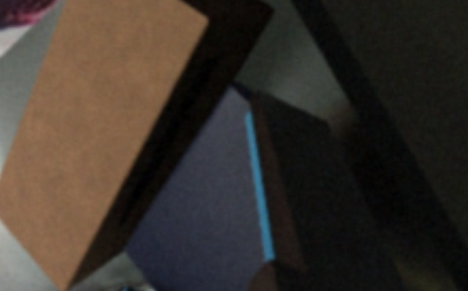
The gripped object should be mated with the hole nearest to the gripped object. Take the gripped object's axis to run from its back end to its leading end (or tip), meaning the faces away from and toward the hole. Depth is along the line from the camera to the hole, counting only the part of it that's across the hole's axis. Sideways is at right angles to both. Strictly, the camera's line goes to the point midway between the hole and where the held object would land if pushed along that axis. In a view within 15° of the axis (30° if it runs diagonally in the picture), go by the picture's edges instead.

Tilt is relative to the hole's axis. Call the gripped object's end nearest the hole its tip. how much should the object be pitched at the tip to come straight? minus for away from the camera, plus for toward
+5°

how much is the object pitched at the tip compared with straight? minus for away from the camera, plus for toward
-5°

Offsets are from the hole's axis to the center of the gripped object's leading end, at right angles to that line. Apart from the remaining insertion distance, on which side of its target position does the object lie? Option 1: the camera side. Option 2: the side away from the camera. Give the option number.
1

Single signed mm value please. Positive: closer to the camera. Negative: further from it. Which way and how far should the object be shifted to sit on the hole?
-7.7

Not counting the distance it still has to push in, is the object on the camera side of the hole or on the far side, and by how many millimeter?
On the camera side, 7.7 mm.

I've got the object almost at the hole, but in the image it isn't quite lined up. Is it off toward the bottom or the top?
bottom

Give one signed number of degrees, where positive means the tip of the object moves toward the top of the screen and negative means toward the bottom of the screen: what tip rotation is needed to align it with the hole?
-6

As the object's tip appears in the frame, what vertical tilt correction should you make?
Tip tilted down

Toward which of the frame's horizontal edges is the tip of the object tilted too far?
Toward the top edge
